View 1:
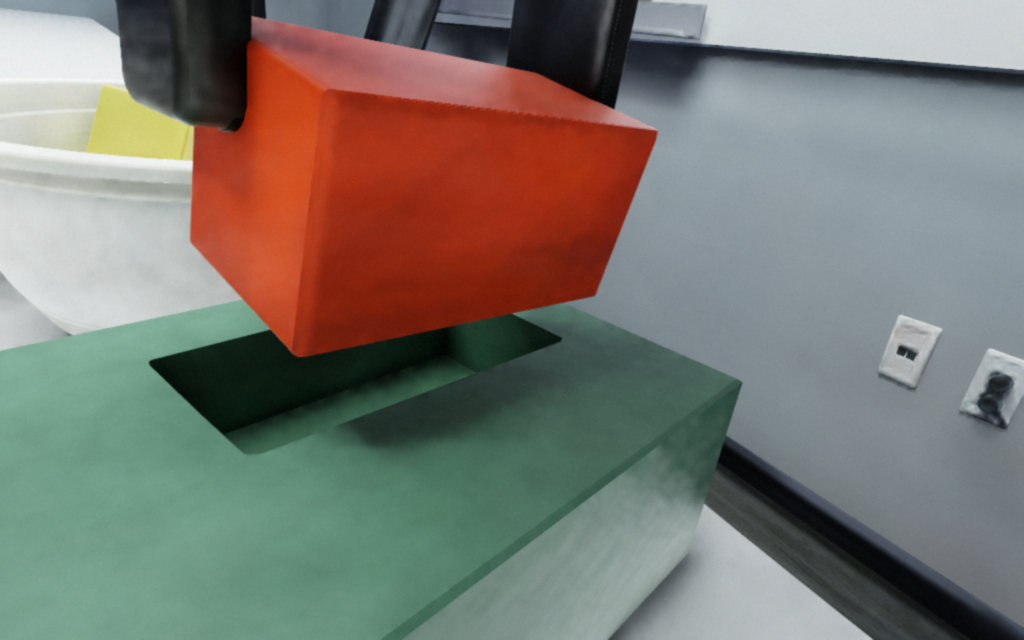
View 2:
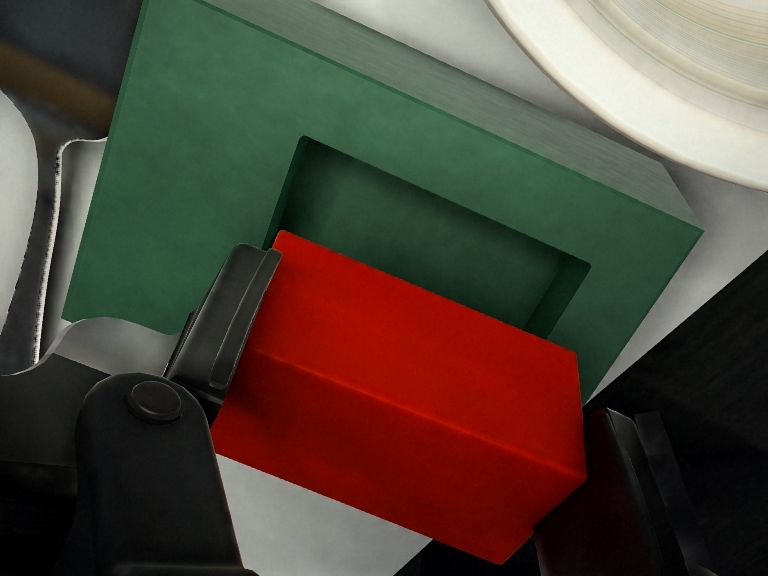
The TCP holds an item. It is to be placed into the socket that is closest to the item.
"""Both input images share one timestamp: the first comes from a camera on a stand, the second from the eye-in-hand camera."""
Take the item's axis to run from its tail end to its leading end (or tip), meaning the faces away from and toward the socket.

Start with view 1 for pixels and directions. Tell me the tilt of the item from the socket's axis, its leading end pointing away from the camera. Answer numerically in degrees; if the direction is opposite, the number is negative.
7

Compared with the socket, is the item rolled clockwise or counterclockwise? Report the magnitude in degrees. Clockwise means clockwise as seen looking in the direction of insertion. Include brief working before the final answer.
Across its leading end, its midline runs from [235, 303] to [541, 257]
Matched to the socket, that would run from [238, 305] to [539, 255]
So it's rolled about 1° clockwise
=> Clockwise, 1°

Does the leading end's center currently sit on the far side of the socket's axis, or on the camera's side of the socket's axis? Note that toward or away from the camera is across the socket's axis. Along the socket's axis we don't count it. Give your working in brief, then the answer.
View 1: leading end at [422, 275], socket at [380, 349]
View 2: leading end at [401, 342], socket at [414, 270]
Let g be the gap along the axis, d the offset away from view 1's camera, and s the offset to the right in view 1
s ≈ 6.2 mm
In view 1 it looks 11.5 mm out along the axis: 0.88 g + 0.47 d - 0.02 s = 11.5
In view 2 it looks 0.2 mm across the axis (right is positive): 0.8 d + 0.6 s = 0.2
Solving: g = 15.6 mm, d = -4.4 mm
=> Camera's side

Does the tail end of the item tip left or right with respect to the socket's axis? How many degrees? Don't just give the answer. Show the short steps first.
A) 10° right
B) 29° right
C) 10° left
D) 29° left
Leading end at [422, 275]
20 mm back along its center line: [454, 150]
If it were straight, that would be at [429, 142]
The difference has a component of 24.3 px right
At about 7.21 px/mm, that's 24.3 / 7.21 = 3.4 mm
Its tail end leans asin(3.4 / 20) = 10° that way, so its leading end points left
=> A
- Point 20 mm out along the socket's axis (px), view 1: [383, 235]
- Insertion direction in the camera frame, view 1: [-0.11, 0.90, 0.41]
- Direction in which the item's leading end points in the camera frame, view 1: [-0.30, 0.83, 0.48]
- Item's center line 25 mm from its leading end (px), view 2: [382, 446]
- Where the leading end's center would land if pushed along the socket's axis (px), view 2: [409, 303]
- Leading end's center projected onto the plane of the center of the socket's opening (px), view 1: [417, 362]

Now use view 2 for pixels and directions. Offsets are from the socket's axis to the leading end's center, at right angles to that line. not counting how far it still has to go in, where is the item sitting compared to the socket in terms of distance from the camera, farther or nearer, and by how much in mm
farther, 7.6 mm

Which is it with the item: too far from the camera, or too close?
Too far from the camera, 7.6 mm.
